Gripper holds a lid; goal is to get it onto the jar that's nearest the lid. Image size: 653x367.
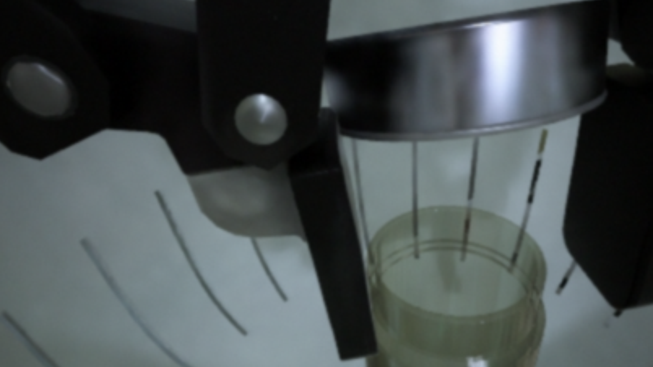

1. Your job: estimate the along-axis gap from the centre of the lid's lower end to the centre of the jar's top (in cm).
3.35 cm
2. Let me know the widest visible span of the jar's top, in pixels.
181 px
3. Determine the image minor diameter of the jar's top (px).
116 px
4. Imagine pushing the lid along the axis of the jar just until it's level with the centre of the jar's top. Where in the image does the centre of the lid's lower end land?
(449, 255)
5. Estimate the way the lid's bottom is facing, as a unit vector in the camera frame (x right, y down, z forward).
[0.14, 0.91, 0.38]
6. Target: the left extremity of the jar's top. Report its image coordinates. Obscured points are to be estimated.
(367, 245)
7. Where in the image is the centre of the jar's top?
(453, 253)
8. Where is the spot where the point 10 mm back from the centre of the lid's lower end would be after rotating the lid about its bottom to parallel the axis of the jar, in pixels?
(463, 46)
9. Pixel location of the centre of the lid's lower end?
(459, 107)
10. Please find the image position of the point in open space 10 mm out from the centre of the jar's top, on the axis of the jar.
(456, 215)
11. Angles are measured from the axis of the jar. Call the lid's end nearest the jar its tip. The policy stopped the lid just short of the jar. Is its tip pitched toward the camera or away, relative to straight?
Its tip is pitched toward the camera.
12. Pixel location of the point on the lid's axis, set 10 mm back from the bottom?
(455, 45)
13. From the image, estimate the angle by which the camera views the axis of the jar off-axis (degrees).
50 deg
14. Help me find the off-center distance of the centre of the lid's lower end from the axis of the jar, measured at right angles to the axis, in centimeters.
0.12 cm
